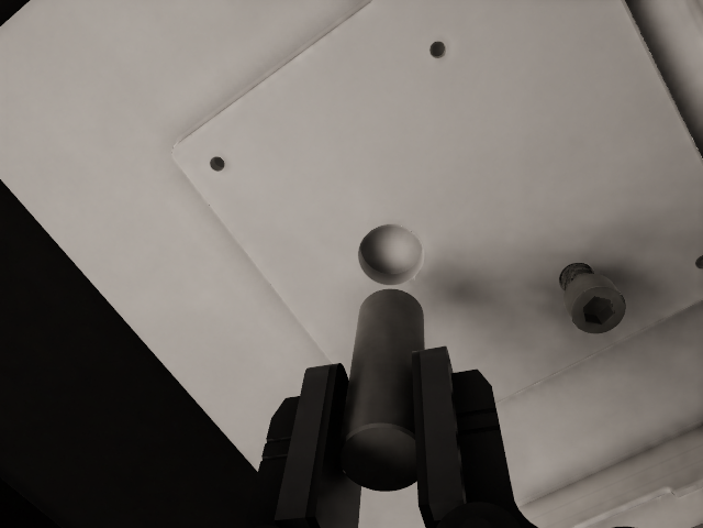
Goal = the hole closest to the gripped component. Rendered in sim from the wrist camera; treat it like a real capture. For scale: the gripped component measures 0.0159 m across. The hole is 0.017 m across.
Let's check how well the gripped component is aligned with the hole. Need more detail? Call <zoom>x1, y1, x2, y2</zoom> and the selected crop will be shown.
<zoom>190, 60, 530, 400</zoom>
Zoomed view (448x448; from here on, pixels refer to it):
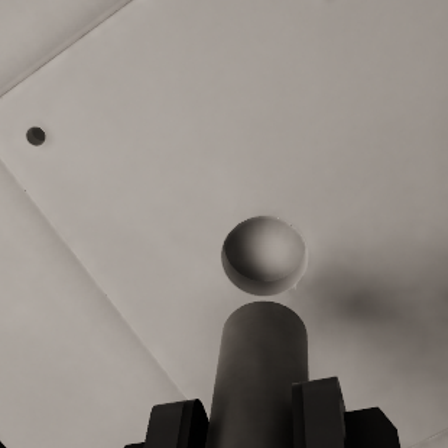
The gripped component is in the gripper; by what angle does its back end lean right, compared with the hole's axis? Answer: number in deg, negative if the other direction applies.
-1
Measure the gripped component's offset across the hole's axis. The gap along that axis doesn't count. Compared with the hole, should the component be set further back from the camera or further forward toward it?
Further forward
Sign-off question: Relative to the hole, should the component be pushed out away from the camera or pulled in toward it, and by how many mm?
In toward the camera, 9.1 mm
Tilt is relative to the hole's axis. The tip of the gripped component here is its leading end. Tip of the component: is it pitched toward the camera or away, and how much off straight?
Toward, 4°
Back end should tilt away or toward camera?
toward
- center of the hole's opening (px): (264, 257)
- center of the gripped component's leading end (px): (264, 337)
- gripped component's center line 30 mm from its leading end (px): (258, 437)
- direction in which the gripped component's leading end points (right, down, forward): [0.09, -0.44, 0.89]
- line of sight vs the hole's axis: 22°
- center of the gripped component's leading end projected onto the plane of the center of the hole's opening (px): (265, 298)
